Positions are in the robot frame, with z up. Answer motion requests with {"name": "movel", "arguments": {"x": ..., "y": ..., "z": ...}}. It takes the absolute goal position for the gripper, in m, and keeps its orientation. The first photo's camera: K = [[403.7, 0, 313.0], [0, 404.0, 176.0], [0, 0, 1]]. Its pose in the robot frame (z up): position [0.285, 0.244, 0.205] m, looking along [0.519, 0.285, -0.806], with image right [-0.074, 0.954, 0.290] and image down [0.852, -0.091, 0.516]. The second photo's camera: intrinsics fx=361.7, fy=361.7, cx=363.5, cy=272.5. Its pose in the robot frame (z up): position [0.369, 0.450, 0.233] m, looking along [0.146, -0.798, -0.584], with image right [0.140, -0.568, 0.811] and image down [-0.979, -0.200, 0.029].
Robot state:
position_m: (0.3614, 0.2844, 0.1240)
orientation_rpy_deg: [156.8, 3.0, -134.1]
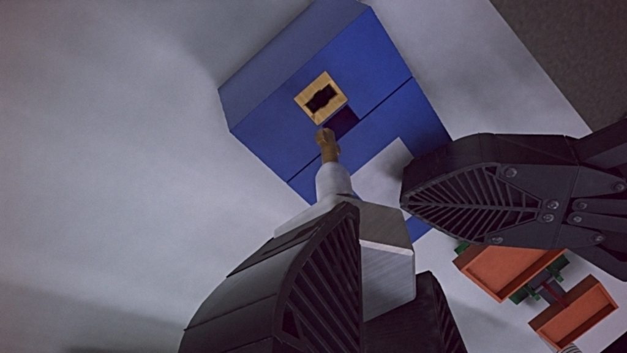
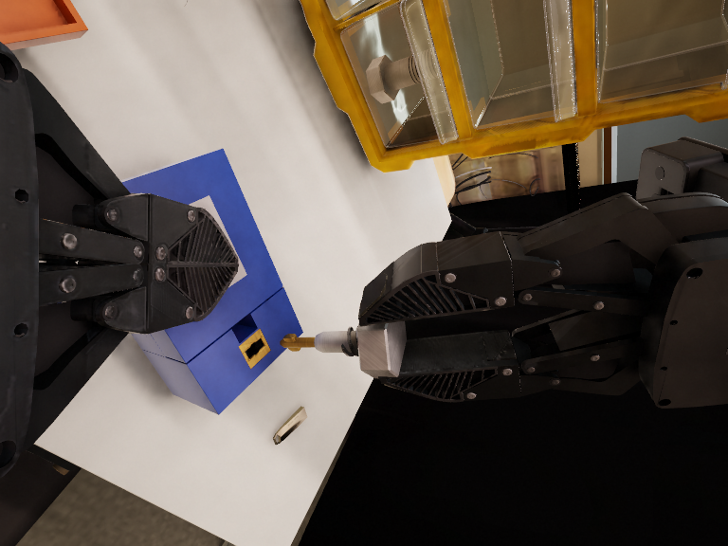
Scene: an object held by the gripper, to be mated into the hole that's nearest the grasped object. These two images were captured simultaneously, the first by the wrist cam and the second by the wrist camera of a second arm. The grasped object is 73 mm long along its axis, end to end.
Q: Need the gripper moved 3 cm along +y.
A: {"name": "movel", "arguments": {"x": 0.3614, "y": 0.3144, "z": 0.1240}}
